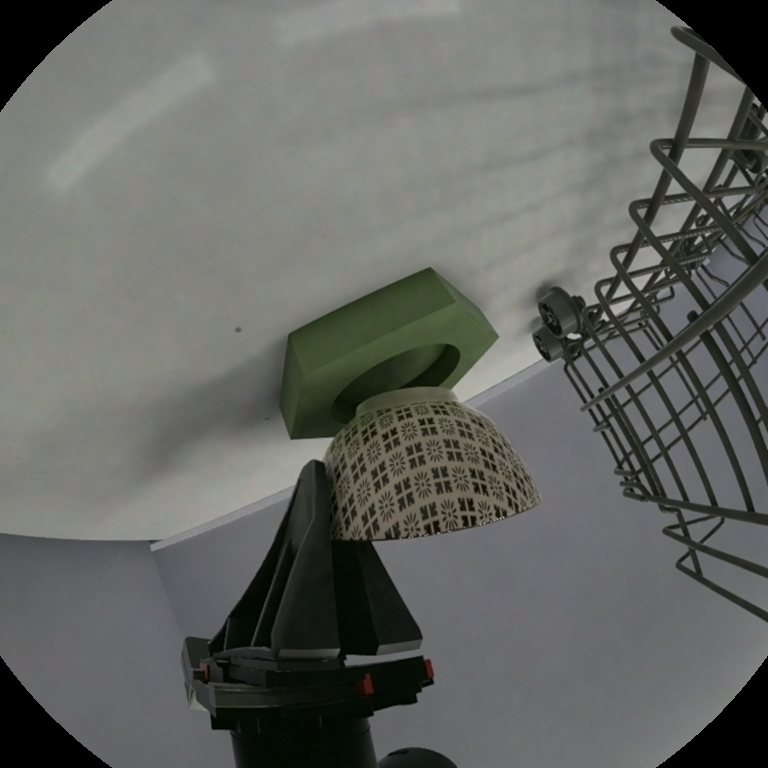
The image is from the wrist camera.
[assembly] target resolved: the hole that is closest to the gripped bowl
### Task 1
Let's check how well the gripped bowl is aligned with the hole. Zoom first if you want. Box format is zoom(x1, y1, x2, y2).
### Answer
zoom(250, 260, 570, 580)
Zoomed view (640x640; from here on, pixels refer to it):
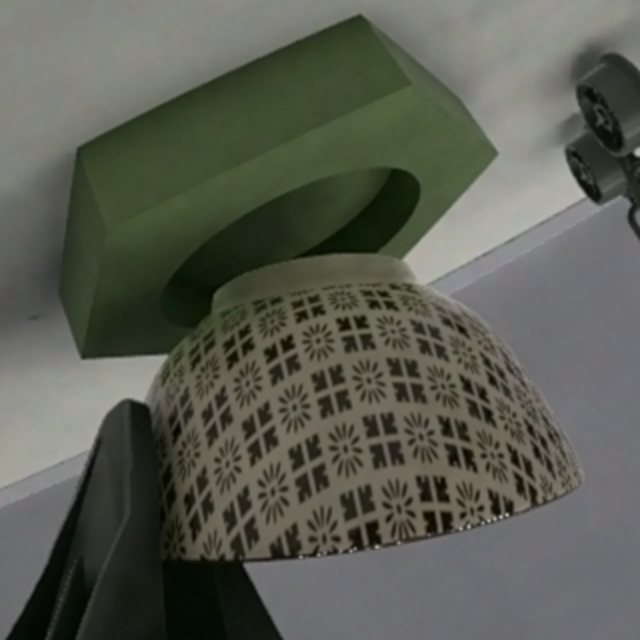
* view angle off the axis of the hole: 69.9°
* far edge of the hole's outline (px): (314, 293)

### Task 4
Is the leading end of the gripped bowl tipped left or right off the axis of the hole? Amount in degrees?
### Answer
18.3° right
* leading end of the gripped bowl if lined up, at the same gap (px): (311, 287)
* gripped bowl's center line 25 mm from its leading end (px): (327, 379)
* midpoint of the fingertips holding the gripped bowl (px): (138, 433)
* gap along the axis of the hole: 9.6 mm
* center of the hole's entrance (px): (295, 257)
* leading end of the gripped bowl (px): (313, 286)
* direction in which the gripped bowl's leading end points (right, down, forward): [-0.12, -0.94, 0.33]
